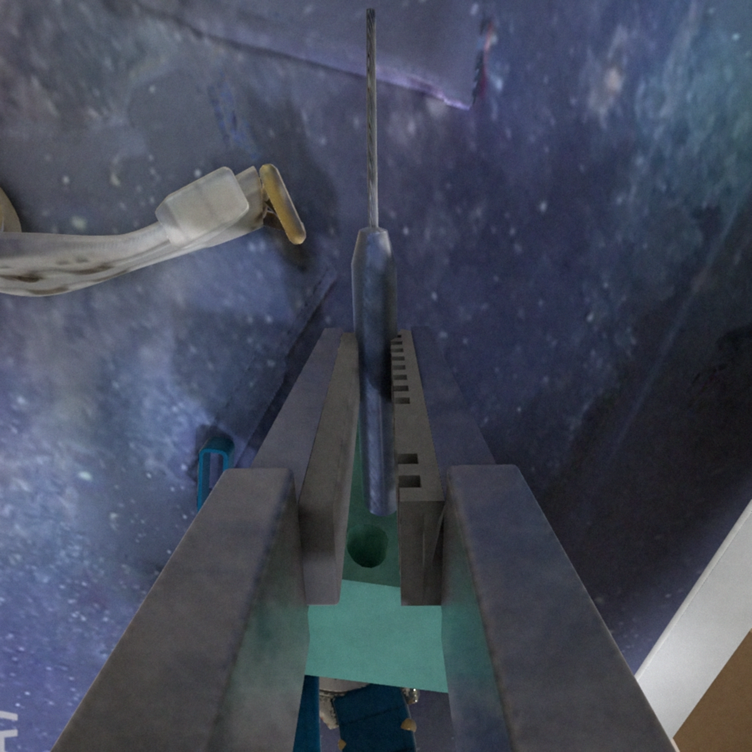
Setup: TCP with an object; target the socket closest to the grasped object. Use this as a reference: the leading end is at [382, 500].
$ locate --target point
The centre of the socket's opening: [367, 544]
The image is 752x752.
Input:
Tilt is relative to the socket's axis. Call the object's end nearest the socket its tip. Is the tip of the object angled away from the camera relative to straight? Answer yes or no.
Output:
yes
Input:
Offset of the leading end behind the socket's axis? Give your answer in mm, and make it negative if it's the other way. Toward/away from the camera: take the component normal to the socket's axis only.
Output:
+5.2
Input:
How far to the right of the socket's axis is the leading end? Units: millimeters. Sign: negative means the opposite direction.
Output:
+1.1
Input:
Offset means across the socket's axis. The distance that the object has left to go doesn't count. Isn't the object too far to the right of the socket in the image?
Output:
Yes
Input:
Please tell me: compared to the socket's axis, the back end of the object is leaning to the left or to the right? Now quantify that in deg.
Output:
11° left
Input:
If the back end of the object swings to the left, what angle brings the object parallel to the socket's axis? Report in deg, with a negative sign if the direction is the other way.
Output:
-11
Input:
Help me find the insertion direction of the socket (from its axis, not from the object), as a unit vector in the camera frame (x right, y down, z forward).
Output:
[-0.17, 0.92, 0.36]
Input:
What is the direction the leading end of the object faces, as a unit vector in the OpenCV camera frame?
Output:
[0.03, 0.93, 0.37]
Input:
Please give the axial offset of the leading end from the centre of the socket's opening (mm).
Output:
7.8
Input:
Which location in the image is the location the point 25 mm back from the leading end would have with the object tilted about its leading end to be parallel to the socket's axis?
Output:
[405, 392]
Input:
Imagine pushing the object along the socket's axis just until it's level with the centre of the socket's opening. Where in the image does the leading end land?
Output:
[376, 529]
